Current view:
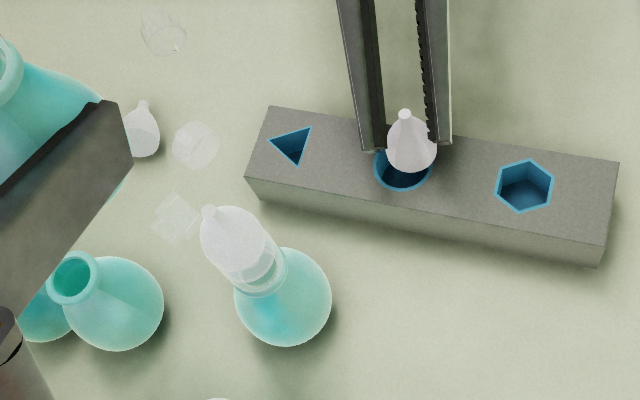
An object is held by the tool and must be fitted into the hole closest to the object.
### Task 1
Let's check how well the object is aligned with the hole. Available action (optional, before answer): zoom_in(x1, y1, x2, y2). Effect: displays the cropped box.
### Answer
zoom_in(370, 100, 500, 230)
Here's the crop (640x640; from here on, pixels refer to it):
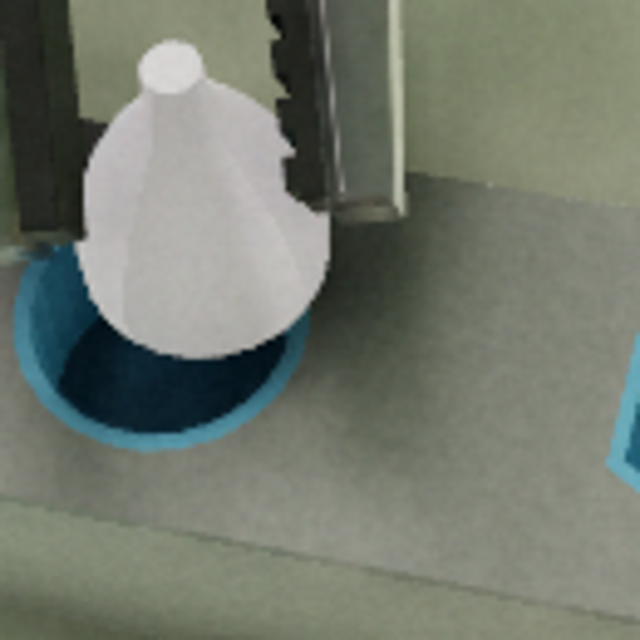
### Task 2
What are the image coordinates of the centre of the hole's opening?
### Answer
[160, 314]
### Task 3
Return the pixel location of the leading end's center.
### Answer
[206, 252]
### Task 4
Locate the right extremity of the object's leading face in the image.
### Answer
[328, 225]
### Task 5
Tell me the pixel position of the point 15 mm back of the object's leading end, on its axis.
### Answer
[186, 150]
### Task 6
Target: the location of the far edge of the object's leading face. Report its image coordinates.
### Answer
[182, 151]
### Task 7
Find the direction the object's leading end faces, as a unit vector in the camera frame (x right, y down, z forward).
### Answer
[0.21, 0.46, 0.86]
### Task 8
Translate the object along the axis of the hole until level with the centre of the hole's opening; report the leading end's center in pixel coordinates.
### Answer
[209, 268]
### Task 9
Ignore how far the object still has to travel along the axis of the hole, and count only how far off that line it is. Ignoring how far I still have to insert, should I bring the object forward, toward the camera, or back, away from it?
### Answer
I should bring it forward.
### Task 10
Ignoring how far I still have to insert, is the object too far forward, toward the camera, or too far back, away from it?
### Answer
It's too far back.
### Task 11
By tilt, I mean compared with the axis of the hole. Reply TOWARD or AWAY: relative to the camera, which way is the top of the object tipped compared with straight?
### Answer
AWAY
